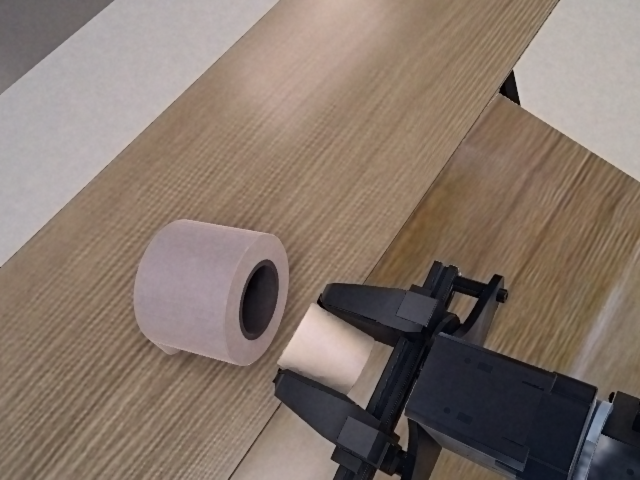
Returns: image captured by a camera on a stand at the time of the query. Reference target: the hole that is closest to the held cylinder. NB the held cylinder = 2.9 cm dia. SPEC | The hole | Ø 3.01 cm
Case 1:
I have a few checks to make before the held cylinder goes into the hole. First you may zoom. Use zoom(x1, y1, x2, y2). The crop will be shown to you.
zoom(170, 250, 400, 480)
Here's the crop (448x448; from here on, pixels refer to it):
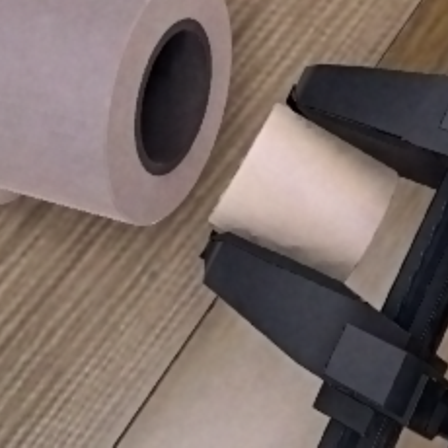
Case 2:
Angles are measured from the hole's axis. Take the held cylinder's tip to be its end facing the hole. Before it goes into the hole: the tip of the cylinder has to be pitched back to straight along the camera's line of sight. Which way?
Away from the lens
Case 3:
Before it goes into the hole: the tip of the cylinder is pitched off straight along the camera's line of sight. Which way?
Toward the lens
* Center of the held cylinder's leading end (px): (242, 160)
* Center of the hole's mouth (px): (175, 96)
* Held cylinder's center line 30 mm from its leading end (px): (363, 231)
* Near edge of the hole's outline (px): (145, 88)
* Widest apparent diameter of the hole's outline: 138 px
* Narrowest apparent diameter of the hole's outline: 60 px
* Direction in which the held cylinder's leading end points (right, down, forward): [-0.86, -0.50, 0.03]
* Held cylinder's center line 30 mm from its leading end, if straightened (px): (375, 192)
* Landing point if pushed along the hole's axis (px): (168, 142)
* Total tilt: 27.7 deg
